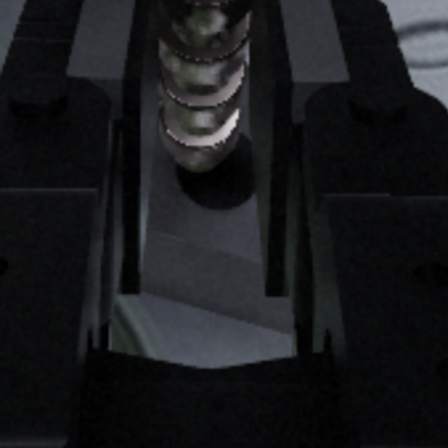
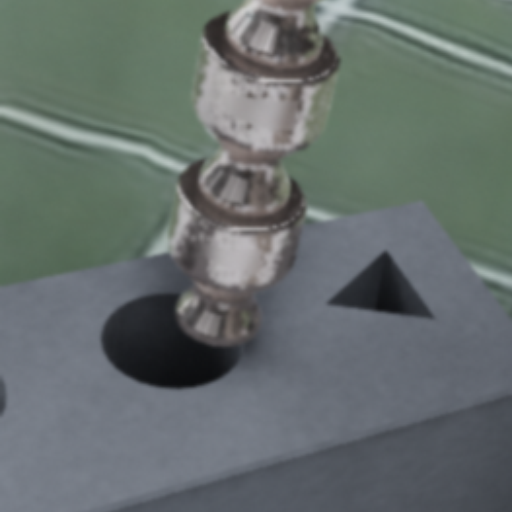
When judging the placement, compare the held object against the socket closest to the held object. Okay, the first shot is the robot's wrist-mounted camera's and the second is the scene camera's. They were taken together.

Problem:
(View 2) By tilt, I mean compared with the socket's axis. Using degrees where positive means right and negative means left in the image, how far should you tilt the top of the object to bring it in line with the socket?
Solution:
-4°
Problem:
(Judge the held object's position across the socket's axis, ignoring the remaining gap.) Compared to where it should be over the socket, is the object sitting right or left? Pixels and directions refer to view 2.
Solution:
right
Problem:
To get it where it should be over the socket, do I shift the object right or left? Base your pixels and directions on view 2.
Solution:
left
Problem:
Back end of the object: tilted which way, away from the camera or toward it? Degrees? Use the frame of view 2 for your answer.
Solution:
Away from the camera, 4°
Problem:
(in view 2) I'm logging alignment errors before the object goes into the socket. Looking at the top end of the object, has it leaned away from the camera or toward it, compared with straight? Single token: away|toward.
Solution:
away
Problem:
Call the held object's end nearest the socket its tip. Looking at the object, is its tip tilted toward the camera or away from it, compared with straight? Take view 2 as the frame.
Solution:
toward
